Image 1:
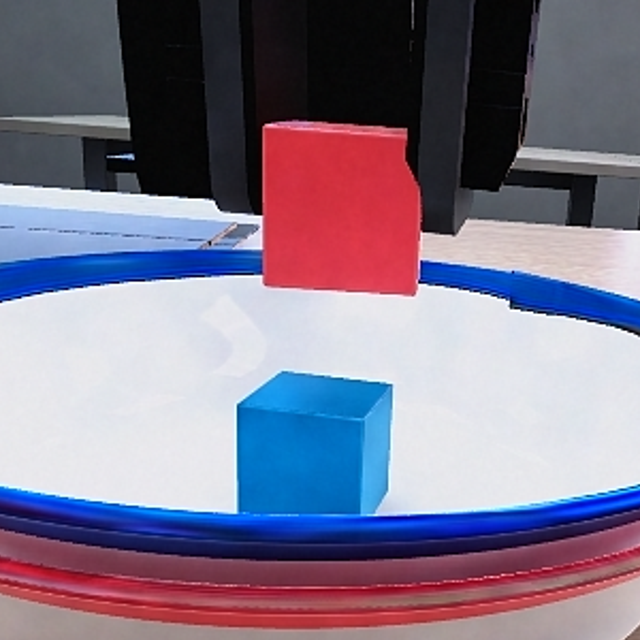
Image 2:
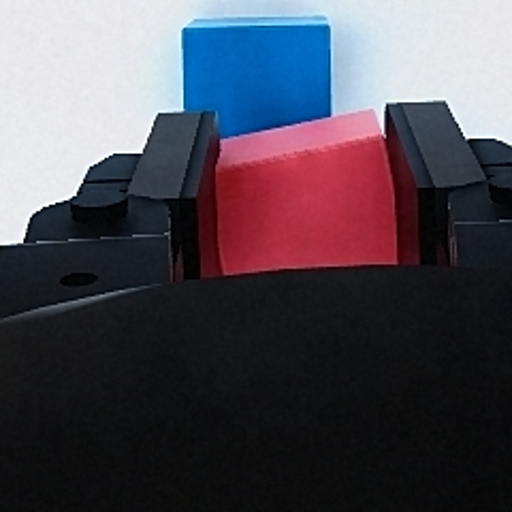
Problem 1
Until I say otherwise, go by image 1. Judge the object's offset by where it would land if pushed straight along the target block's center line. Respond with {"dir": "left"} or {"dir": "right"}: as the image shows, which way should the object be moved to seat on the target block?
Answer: {"dir": "left"}

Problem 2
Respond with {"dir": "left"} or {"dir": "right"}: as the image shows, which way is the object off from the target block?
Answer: {"dir": "right"}

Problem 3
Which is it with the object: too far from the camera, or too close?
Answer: Too close to the camera, 11.7 mm.

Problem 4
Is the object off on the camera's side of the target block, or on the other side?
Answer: the camera's side
